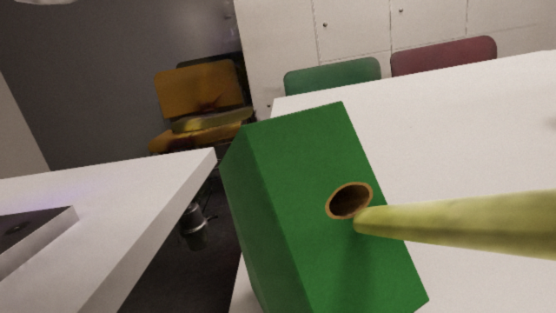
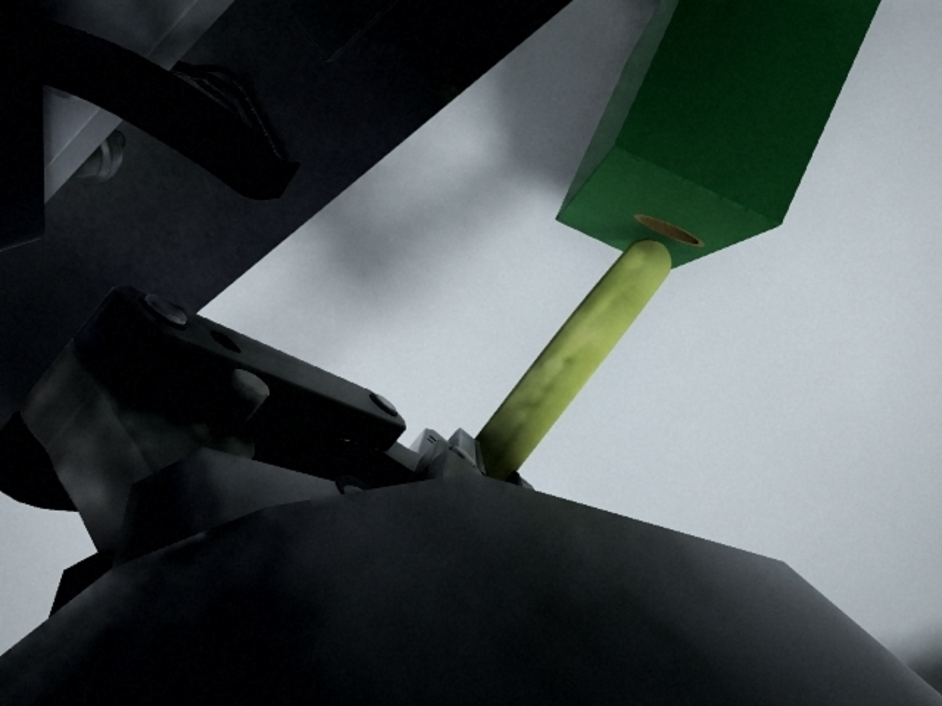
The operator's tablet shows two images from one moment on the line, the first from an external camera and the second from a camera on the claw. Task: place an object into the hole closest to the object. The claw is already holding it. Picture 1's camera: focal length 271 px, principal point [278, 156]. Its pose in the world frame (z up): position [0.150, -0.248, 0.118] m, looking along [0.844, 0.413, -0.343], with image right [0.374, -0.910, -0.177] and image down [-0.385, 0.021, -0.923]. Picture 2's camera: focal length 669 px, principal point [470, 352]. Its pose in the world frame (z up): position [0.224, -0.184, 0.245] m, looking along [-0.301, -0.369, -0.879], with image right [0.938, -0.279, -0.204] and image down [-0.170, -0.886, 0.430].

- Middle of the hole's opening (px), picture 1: [350, 200]
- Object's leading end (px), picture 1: [366, 219]
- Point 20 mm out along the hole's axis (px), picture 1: [396, 190]
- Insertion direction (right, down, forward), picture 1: [-0.33, 0.27, 0.90]
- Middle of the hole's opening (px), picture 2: [669, 230]
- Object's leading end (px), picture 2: [658, 247]
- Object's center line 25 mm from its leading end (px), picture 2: [600, 320]
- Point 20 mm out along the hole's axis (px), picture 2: [636, 302]
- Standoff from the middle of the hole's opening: 0.0029 m
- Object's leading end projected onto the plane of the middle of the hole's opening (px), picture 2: [663, 237]
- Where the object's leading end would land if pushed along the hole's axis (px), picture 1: [361, 219]

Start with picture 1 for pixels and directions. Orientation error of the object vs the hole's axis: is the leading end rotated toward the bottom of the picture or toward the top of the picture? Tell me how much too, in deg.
Up, 1.5 degrees

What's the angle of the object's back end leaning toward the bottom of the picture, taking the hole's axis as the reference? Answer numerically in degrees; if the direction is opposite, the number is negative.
1.5

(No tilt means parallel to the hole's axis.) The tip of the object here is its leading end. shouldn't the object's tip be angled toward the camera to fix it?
yes

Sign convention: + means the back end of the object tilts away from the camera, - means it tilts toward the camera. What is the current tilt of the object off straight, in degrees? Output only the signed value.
-14.2

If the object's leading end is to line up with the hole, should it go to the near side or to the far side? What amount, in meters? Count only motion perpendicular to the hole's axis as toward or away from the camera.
Near side, 0.0025 m

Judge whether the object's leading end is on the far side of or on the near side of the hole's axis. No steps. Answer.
Far side

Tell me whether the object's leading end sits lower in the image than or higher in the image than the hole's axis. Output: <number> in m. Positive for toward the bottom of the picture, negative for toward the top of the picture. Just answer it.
0.0064

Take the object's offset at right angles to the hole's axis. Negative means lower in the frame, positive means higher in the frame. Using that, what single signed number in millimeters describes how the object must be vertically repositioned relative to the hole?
+6.4 mm

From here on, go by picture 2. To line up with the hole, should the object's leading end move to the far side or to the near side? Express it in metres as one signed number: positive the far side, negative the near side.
-0.0069
